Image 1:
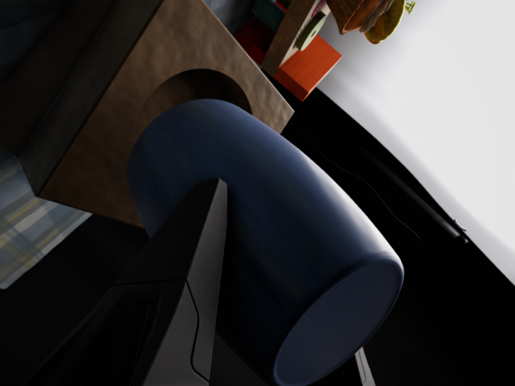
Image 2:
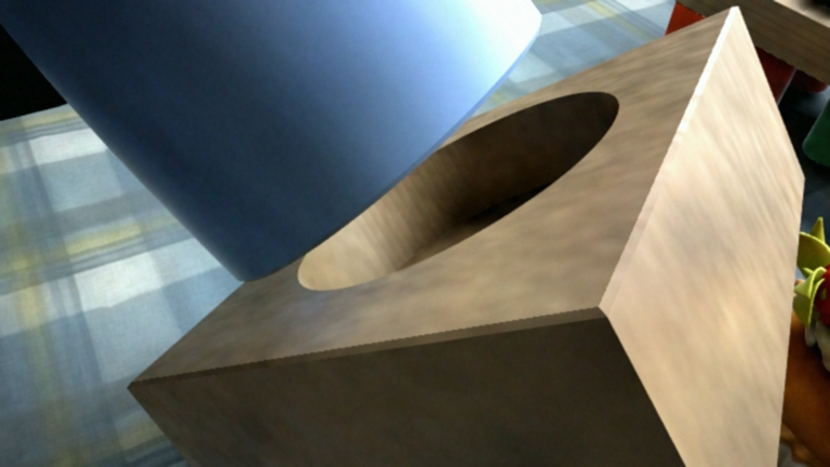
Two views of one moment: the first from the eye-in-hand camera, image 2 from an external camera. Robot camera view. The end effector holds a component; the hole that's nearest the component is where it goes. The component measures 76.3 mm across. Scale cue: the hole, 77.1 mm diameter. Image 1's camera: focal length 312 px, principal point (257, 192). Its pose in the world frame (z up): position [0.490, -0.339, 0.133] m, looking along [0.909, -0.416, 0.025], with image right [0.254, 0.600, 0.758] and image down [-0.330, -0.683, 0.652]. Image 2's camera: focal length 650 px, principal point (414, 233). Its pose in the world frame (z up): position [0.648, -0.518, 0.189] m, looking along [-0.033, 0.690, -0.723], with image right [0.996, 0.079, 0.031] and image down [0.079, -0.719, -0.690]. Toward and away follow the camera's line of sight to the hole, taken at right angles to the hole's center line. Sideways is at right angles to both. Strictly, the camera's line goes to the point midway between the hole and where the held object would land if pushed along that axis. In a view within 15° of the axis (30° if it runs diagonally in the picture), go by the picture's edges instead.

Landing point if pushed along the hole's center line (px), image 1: (188, 160)
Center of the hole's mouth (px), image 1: (200, 141)
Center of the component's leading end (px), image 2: (384, 147)
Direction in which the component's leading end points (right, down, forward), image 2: [0.64, 0.72, 0.27]
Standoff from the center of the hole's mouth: 15.4 mm
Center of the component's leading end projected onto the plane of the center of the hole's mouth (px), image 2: (422, 211)
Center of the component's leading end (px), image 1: (202, 171)
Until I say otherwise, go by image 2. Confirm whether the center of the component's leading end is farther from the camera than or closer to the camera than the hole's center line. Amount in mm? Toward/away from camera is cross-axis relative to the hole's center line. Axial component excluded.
9.9 mm closer
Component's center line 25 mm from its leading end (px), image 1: (222, 193)
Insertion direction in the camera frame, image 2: [0.50, 0.82, 0.28]
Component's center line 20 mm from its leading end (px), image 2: (315, 67)
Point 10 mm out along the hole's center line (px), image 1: (210, 147)
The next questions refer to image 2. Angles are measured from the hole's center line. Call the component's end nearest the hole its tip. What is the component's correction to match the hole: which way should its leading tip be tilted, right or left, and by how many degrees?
Left, 10 degrees
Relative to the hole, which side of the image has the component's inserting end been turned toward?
Right
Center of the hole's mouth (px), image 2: (448, 182)
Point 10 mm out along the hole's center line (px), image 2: (426, 143)
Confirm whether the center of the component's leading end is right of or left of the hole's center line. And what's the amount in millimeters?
7.9 mm left
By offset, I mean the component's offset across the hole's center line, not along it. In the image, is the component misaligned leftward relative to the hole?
Yes
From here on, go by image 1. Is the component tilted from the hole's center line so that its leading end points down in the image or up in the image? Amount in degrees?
6 degrees up
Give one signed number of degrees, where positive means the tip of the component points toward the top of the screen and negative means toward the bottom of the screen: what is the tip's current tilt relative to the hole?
6
